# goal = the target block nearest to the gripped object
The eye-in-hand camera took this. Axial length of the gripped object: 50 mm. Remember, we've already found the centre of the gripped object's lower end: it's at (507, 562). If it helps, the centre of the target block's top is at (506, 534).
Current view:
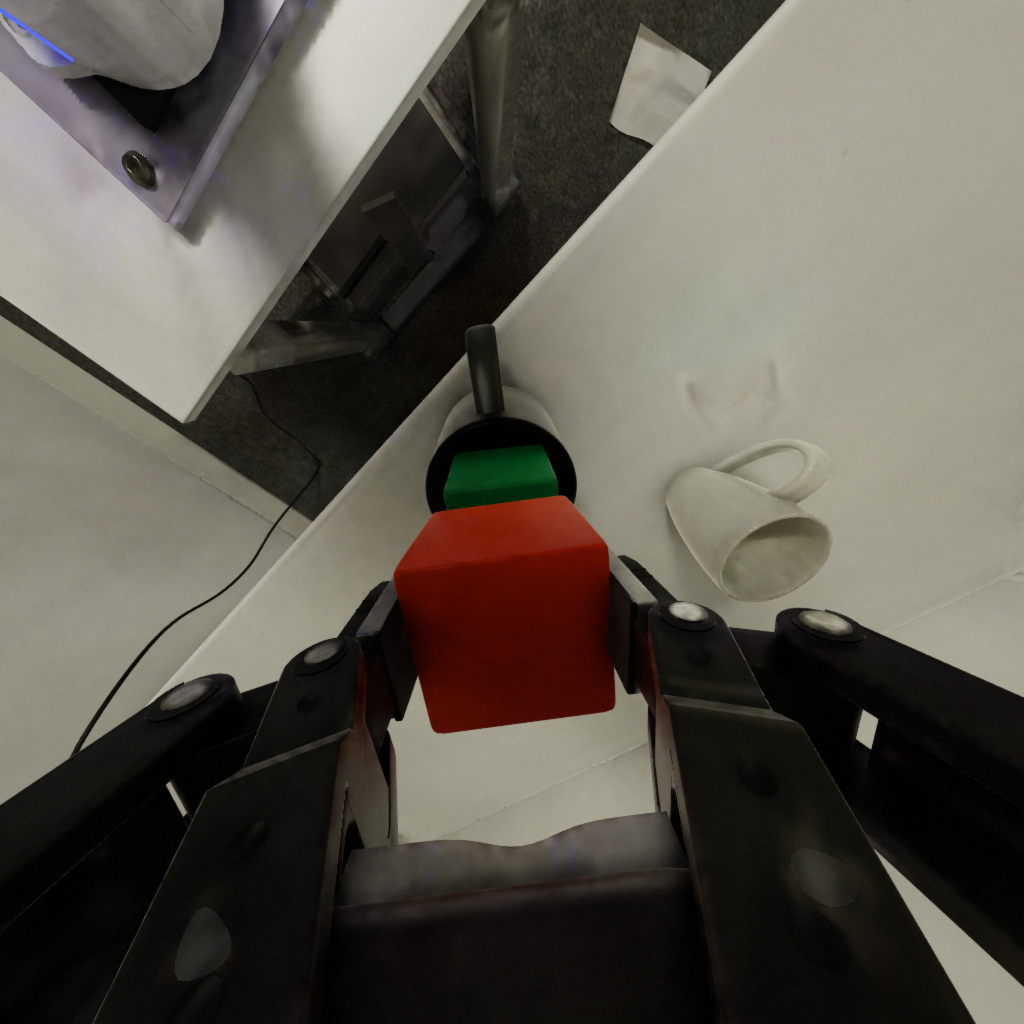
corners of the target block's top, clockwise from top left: (441, 492), (558, 479), (560, 569), (461, 580)
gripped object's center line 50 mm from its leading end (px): (513, 649)
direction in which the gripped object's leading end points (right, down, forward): [-0.04, -0.28, 0.96]
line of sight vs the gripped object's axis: 25.1°
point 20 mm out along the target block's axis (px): (508, 561)
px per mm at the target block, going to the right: 2.2
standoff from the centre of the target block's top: 25 mm
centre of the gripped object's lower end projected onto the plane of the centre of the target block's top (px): (505, 528)

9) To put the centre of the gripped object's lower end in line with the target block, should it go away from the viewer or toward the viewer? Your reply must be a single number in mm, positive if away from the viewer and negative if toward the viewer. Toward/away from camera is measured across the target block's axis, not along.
+3

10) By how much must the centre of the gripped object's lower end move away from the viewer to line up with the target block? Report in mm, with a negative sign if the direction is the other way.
+3

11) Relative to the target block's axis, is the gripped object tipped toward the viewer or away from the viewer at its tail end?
toward

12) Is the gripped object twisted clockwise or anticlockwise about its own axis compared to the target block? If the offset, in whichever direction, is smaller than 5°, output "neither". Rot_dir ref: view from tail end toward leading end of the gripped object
neither
